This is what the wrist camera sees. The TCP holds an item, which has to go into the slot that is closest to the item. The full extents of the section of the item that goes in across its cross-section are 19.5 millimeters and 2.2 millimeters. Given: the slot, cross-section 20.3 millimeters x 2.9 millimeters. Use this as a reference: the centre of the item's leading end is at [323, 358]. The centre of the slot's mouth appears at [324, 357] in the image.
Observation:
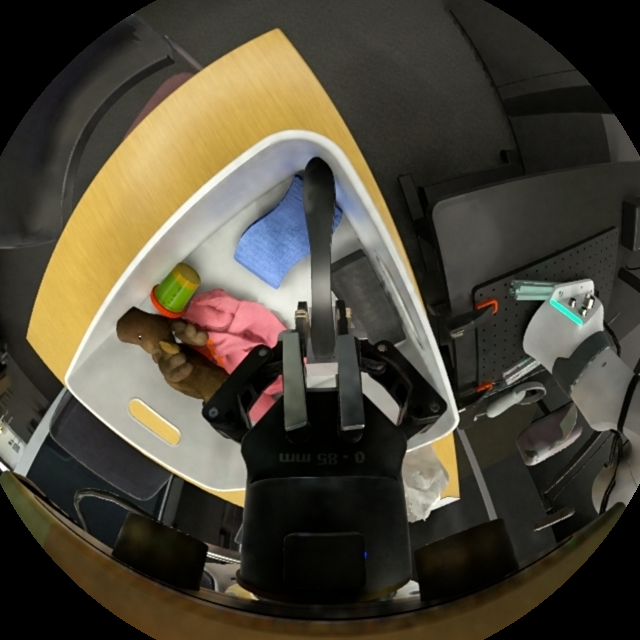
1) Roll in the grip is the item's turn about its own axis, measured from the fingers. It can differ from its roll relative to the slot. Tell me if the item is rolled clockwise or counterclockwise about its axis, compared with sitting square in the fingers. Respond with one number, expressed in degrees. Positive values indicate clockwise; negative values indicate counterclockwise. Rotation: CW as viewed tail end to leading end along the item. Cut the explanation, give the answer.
0
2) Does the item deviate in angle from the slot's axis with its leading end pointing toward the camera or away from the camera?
away
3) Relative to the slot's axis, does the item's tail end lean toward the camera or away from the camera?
toward
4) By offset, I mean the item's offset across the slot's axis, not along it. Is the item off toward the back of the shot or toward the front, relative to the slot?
Toward the front
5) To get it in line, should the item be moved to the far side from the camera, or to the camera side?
To the far side from the camera, 3 mm.
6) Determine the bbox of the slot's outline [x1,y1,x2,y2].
[313, 356, 334, 359]
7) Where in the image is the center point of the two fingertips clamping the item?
[322, 310]
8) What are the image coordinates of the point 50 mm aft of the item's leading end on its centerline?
[322, 315]
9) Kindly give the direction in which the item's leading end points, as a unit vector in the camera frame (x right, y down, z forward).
[0.03, 0.78, 0.63]
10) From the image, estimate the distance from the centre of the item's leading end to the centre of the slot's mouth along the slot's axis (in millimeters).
2 mm
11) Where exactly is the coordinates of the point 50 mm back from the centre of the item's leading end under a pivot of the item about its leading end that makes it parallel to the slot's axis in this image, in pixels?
[321, 311]
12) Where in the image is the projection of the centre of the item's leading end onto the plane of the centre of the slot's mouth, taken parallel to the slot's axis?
[323, 360]
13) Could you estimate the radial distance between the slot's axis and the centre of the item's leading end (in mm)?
3 mm
